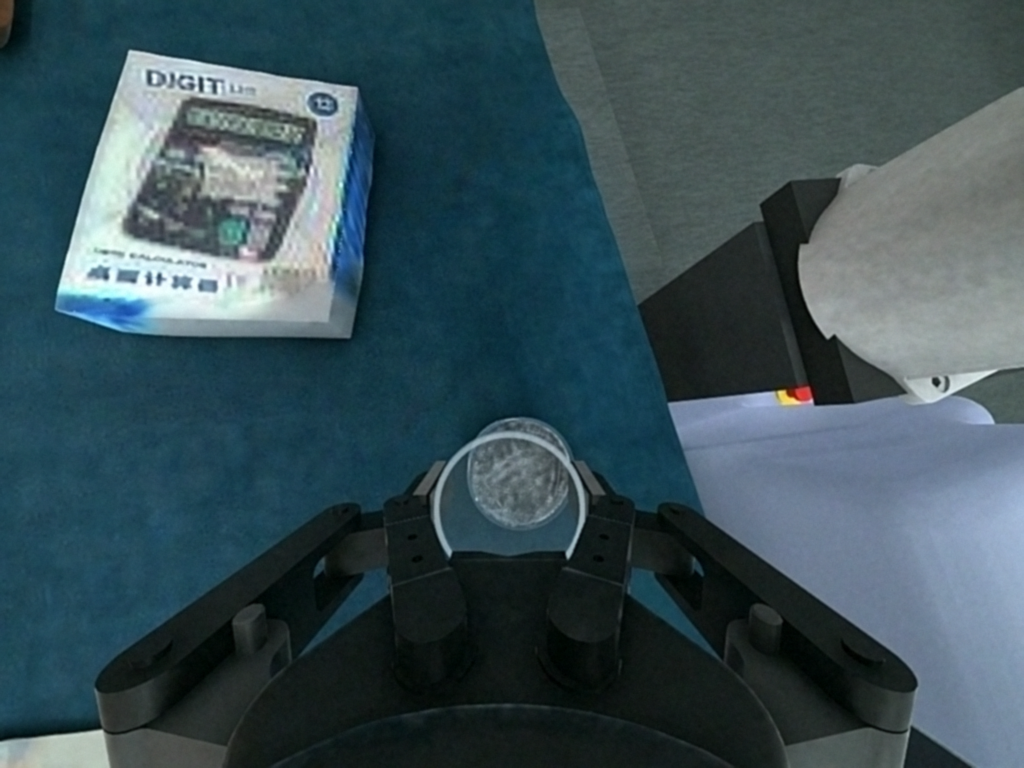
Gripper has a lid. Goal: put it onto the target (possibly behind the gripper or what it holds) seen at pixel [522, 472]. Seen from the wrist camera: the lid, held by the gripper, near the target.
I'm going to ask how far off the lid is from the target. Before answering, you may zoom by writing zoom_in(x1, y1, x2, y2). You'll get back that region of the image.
zoom_in(350, 400, 600, 650)
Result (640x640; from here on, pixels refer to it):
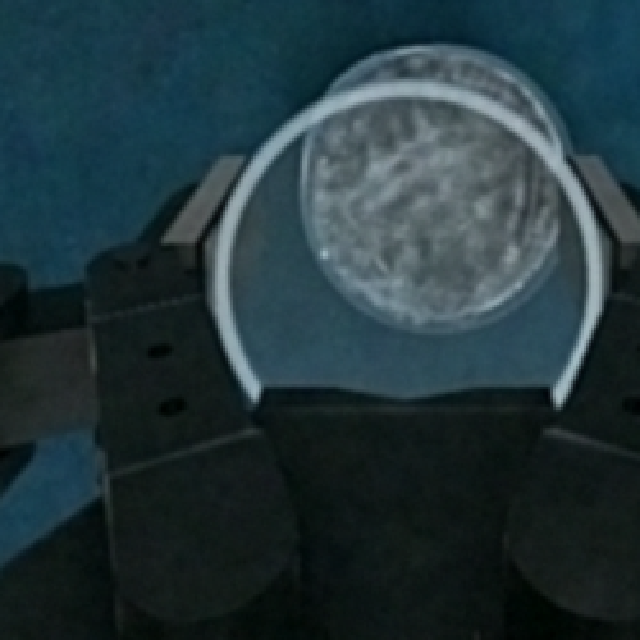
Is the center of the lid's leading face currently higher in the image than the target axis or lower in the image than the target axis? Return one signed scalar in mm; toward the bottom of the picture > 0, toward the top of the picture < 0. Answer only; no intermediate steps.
6.7
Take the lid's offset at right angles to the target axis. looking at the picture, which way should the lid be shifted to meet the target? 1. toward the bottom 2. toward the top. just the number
2
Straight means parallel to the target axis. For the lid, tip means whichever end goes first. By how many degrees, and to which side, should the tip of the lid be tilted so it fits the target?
8° to the left
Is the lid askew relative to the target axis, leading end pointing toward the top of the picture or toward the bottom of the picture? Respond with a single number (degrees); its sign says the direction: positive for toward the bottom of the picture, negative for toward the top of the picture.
-4
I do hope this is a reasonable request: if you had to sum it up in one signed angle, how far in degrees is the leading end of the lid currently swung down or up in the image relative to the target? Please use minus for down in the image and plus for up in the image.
+4°
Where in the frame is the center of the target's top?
(442, 186)
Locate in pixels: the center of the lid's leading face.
(408, 262)
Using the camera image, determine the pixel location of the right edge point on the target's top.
(579, 183)
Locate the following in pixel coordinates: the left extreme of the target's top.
(298, 189)
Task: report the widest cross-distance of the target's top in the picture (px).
293
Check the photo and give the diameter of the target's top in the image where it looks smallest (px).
277
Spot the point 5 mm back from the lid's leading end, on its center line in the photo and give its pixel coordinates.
(408, 273)
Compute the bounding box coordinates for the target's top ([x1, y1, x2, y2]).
[300, 45, 577, 334]
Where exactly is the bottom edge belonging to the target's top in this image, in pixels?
(443, 336)
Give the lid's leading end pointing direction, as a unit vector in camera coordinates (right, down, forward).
[0.00, 0.06, 1.00]
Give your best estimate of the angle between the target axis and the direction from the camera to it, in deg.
13
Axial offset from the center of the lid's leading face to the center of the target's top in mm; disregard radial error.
Can't tell exactly from nearly end-on: roughly 28 to 46 mm. A side view would help.
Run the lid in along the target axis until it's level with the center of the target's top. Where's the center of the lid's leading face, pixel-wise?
(388, 221)
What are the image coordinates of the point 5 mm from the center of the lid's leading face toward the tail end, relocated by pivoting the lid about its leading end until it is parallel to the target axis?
(412, 271)
